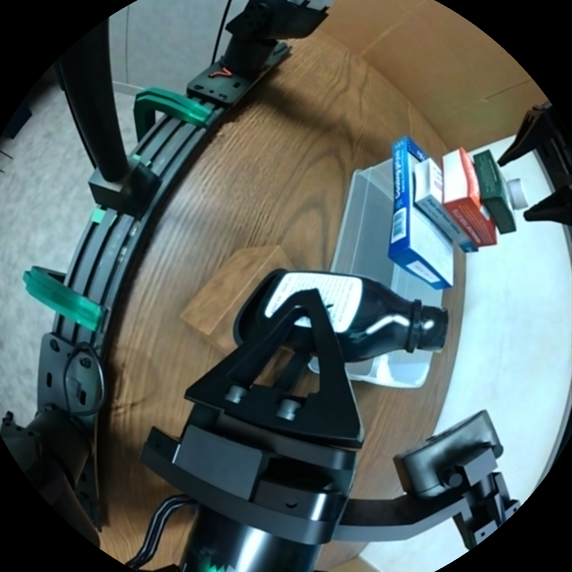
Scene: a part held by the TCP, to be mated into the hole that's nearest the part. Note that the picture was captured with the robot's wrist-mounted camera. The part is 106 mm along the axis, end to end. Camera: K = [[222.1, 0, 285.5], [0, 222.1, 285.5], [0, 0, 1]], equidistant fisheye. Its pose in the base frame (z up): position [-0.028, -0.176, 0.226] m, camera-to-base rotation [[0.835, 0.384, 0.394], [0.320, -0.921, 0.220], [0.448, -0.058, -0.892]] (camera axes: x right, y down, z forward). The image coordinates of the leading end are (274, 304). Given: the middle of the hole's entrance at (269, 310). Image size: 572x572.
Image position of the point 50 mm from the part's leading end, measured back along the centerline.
(346, 316)
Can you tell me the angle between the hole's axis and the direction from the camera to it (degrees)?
41°
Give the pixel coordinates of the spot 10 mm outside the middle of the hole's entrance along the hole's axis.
(278, 313)
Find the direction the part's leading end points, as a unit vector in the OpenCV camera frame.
[-0.85, -0.10, 0.51]
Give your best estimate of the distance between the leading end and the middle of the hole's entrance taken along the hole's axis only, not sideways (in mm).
6.1 mm
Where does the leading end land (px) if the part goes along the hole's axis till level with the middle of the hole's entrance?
(268, 303)
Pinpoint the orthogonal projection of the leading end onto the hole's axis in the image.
(275, 312)
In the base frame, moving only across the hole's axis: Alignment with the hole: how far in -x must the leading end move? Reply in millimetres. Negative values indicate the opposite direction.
-2.8
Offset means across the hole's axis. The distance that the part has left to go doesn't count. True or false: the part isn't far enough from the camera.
True
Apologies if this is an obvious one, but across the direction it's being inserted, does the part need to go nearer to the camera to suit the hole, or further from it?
further
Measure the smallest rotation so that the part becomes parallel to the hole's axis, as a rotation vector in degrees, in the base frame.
[4, -14, -1]
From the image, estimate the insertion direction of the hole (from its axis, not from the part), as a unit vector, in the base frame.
[-0.33, 0.00, -0.95]
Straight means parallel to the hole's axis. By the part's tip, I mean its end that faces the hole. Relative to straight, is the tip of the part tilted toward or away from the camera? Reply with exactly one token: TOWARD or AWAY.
TOWARD
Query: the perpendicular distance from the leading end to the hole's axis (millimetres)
5.5 mm
